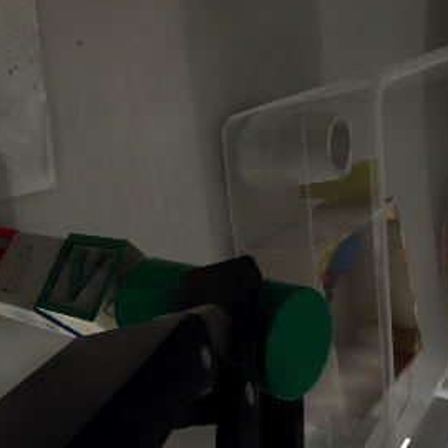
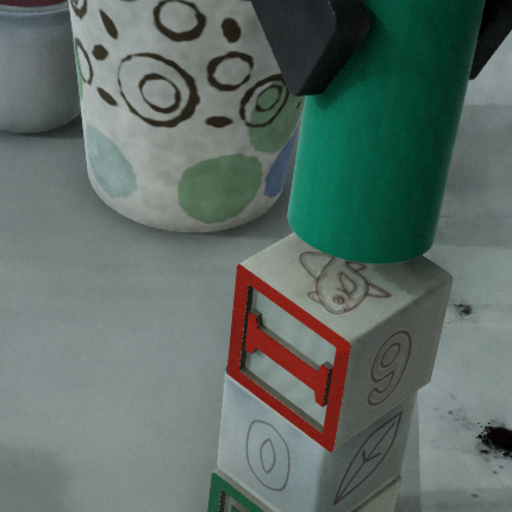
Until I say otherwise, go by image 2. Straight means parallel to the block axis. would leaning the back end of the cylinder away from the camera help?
no

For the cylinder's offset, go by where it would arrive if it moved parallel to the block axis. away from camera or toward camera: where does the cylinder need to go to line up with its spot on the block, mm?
toward camera, 3.2 mm

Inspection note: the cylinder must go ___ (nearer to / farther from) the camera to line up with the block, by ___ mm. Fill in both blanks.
Nearer to, 3.2 mm

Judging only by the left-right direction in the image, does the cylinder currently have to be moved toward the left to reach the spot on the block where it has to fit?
Yes
